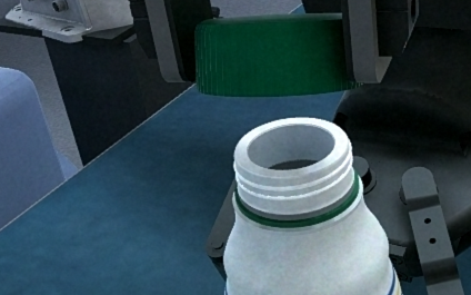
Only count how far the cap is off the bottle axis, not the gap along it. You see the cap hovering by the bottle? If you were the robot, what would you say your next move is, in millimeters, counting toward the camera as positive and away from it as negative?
-20 mm
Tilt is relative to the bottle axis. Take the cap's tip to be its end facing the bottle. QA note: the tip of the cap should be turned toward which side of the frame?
Right
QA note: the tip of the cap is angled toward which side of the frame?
Left
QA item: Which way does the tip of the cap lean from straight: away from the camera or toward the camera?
The tip leans 20° toward the camera.
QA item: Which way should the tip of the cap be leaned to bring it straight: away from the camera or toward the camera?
The tip should be leaned 20° away from the camera.
